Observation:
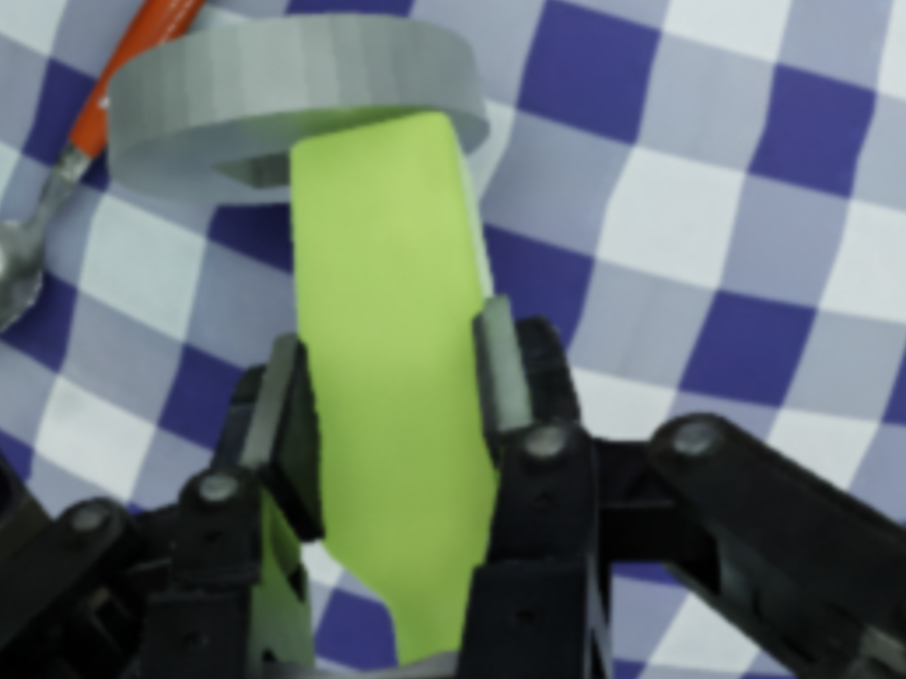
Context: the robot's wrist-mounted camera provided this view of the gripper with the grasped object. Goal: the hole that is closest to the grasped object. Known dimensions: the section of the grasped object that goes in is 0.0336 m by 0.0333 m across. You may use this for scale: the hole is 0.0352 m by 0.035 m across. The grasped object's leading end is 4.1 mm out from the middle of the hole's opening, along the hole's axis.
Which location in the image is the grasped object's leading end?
[384, 156]
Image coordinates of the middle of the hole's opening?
[301, 167]
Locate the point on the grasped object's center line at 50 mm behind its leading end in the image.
[412, 382]
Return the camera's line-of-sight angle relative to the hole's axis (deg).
77°
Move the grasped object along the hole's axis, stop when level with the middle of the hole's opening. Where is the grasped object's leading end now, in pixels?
[381, 138]
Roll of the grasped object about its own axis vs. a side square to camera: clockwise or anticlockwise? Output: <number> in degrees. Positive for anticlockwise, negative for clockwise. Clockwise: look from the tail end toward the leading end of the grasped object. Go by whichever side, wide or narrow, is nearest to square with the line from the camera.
11
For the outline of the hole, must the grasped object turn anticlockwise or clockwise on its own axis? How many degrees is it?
Clockwise, 1°
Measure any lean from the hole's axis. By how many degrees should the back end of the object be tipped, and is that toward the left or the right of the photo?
3°, toward the right.
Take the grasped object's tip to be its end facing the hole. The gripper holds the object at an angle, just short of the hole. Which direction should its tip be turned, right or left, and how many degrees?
Left, 3 degrees
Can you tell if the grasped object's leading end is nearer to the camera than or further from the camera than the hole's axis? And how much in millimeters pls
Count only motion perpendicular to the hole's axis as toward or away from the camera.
Unclear from this view: probably between 30 mm nearer and 14 mm nearer. I'd look again from closer, or from another side.
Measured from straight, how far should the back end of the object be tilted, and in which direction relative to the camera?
15°, away from the camera
